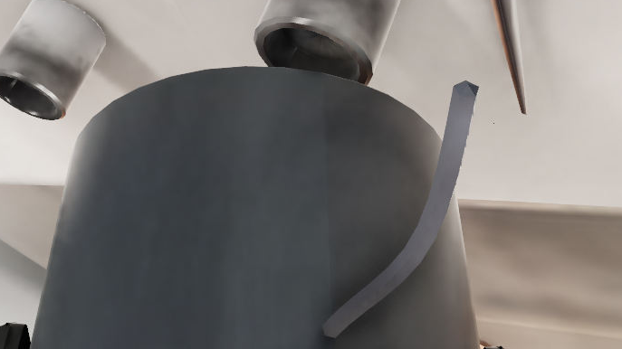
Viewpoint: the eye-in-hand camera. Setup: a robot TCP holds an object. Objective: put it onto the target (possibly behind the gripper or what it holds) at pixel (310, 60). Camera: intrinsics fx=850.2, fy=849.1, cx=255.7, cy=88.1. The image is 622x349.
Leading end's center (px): [260, 182]
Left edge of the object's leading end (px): [70, 157]
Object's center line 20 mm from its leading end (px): [256, 320]
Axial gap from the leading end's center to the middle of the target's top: 17 mm
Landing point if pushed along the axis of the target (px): [301, 84]
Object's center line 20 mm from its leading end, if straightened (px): [204, 316]

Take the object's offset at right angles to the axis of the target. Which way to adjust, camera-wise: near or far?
Near.

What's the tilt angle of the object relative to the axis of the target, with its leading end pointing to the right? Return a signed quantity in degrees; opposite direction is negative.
-18

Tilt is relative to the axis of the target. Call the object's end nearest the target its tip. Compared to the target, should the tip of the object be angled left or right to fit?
Right.

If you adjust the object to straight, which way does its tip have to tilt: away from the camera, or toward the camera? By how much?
Toward the camera, 11 degrees

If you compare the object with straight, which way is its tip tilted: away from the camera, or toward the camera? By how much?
Away from the camera, 11 degrees
